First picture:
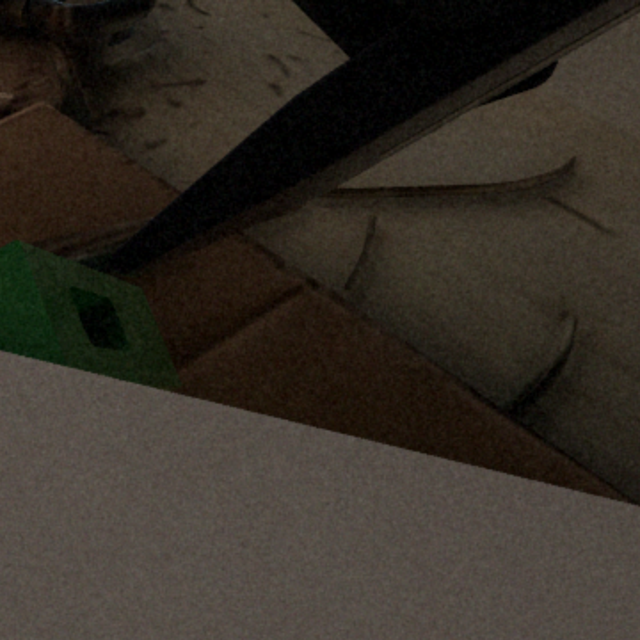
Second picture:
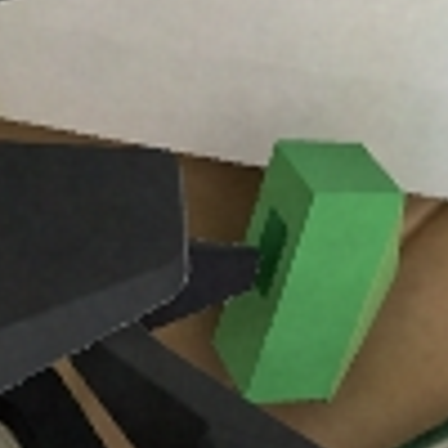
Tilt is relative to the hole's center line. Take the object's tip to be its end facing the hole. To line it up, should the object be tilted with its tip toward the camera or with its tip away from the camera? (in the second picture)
Tilt it 3° with its tip toward the camera.

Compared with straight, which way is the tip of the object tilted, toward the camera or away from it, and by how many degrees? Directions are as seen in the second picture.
Away from the camera, 3°

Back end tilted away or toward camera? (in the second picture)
toward

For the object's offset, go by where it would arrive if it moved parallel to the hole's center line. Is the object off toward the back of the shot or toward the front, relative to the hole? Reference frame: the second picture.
Toward the front

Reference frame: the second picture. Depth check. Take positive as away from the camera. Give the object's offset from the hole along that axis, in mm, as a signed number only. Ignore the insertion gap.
-4

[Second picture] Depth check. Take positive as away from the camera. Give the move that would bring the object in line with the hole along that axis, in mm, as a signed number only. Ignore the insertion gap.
+4

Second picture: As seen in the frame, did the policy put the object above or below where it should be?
Below

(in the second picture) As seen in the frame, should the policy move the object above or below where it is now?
Above

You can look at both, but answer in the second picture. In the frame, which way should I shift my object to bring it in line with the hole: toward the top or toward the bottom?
top

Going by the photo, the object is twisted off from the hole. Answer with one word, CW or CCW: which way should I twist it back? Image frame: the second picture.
CW

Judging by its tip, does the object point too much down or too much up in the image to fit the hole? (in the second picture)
up

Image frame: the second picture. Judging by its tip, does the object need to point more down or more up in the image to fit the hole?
down

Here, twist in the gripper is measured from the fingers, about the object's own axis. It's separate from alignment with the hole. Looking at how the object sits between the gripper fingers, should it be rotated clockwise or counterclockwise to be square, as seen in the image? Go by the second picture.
Clockwise
